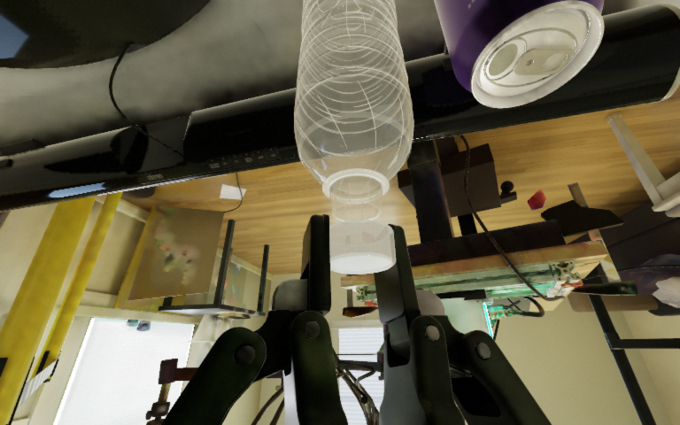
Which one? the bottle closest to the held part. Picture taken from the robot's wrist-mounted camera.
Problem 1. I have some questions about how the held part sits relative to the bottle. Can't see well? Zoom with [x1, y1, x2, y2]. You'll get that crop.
[290, 160, 420, 290]
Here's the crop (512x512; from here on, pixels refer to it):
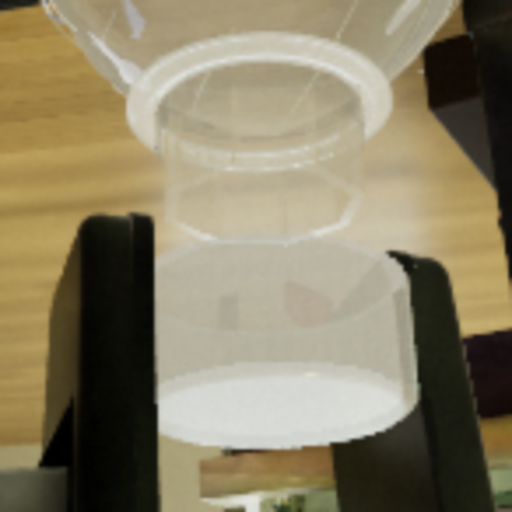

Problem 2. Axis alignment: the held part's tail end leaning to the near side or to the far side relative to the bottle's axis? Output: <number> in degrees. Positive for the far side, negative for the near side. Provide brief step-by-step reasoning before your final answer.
If it were straight, the held part would be seen about 70° from end-on
It's seen about 68° from end-on
Its tail end leans 70 - 68 = 2° to the near side, so its leading end points to the far side
Answer: -2

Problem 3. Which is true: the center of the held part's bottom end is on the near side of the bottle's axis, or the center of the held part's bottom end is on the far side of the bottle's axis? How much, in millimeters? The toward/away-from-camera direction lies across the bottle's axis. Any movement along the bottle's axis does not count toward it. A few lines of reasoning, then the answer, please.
Leading end at (267, 290), bottle at (261, 207)
Gap along the axis ≈ 12.8 mm
Pushed straight on, it lands at (263, 182)
Its miss has a component of 25.1 px to the near side
Scale that way ≈ 3.77 px/mm
Offset = 25.1 / 3.77 = 6.7 mm
Answer: 6.7 mm to the near side
